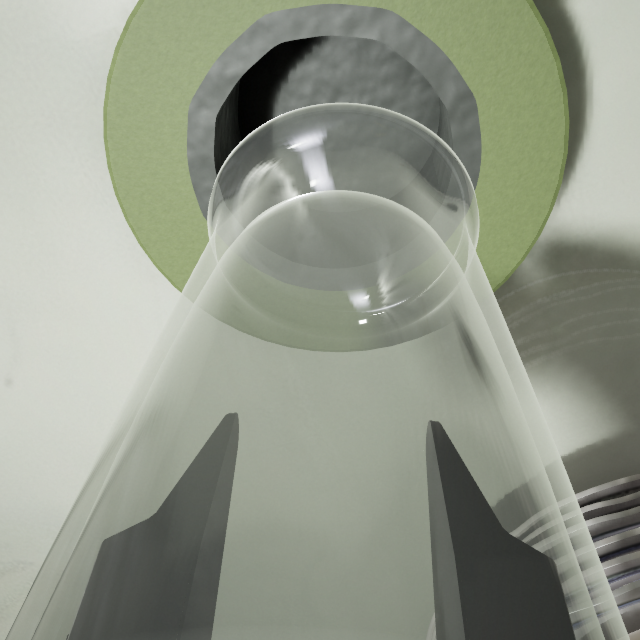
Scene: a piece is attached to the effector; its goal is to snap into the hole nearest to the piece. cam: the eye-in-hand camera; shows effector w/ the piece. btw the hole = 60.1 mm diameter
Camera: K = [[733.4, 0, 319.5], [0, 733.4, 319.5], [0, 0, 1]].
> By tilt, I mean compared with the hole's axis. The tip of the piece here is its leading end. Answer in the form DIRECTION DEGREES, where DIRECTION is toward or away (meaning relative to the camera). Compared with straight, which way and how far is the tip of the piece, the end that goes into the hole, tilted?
toward 12
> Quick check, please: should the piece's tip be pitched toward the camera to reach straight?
No
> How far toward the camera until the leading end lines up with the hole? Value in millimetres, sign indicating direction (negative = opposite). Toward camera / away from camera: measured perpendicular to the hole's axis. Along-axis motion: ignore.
2.7
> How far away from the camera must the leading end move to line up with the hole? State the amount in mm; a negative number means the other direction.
-2.7
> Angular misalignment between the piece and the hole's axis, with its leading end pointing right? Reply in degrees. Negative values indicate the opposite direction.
-1
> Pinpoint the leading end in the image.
(342, 221)
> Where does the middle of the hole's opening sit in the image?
(332, 160)
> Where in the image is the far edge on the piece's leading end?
(332, 315)
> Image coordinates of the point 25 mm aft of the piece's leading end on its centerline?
(339, 297)
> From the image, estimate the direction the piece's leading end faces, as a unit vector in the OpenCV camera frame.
[0.05, -0.68, 0.73]
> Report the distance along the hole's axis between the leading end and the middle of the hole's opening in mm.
31.0 mm
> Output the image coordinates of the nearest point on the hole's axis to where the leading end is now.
(326, 207)
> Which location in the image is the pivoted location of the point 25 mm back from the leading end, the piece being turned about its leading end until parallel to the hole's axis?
(338, 274)
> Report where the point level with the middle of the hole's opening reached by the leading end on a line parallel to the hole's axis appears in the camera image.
(346, 172)
